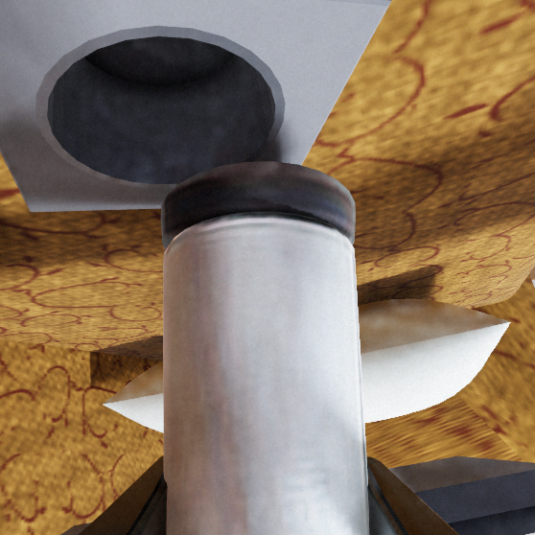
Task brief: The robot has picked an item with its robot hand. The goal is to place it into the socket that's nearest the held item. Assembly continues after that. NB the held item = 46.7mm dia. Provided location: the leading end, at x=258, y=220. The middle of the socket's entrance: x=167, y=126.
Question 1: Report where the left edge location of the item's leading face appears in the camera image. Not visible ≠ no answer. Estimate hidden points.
x=162, y=222
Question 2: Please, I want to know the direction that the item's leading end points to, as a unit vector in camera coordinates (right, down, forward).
[-0.02, -0.89, 0.46]
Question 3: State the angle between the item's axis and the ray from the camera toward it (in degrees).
59
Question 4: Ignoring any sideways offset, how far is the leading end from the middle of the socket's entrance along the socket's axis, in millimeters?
17.8 mm
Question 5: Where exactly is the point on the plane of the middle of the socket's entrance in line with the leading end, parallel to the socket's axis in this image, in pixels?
x=247, y=159
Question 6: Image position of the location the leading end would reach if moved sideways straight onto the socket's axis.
x=173, y=196
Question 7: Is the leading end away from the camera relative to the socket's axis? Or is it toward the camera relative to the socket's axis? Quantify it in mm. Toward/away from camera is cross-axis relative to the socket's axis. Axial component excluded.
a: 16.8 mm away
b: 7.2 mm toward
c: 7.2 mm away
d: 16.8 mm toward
a
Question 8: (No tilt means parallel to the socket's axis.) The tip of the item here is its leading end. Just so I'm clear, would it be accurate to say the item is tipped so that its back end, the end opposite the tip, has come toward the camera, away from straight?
Yes
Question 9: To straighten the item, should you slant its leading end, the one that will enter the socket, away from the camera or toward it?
toward
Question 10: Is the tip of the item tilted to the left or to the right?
The tip is tilted to the right.
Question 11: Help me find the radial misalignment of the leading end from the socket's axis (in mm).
24.6
